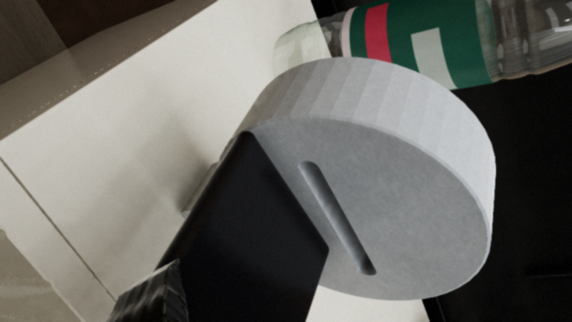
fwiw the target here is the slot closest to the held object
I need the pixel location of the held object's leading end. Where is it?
(289, 193)
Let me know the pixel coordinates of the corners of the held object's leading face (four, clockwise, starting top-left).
(240, 130), (252, 127), (331, 246), (319, 247)
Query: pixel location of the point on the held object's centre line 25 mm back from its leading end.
(269, 239)
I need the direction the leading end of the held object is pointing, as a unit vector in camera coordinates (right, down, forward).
[0.33, -0.68, 0.65]
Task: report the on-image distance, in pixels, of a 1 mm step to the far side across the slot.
1.3
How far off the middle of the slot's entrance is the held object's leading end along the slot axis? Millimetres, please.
2.2 mm
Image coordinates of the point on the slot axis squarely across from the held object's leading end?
(339, 227)
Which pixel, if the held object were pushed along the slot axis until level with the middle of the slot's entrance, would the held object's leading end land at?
(291, 190)
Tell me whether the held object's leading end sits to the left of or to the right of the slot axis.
Left
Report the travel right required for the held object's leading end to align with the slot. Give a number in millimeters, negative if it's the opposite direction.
25.6
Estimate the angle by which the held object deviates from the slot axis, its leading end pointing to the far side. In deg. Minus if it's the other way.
0
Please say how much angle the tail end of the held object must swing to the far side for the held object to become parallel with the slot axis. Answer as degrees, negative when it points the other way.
0
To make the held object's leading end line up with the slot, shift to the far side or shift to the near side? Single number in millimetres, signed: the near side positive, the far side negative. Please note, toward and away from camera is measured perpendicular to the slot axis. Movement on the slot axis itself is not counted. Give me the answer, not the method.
-9.4
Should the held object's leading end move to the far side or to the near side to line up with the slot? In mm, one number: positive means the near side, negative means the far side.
-9.4
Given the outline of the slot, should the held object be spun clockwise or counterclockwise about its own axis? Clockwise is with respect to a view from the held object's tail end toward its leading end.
Clockwise
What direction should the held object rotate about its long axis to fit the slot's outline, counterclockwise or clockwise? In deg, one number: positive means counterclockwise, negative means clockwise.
-2
